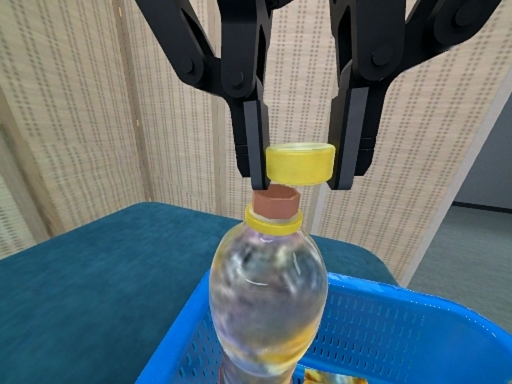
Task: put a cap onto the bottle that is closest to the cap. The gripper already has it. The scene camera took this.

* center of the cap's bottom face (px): [297, 175]
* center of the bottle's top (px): [275, 190]
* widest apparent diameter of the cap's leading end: 65 px
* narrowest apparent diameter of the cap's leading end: 19 px
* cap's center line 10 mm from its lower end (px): [298, 154]
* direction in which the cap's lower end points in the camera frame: [0.06, 0.92, 0.38]
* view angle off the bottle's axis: 70.3°
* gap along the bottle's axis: 8.8 mm
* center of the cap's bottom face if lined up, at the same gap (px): [277, 173]
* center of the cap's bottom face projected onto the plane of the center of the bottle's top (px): [294, 193]

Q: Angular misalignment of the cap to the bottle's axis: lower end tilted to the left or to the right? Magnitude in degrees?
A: right, 6.2°

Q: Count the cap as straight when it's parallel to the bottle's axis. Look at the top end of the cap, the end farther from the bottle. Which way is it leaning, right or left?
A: Left
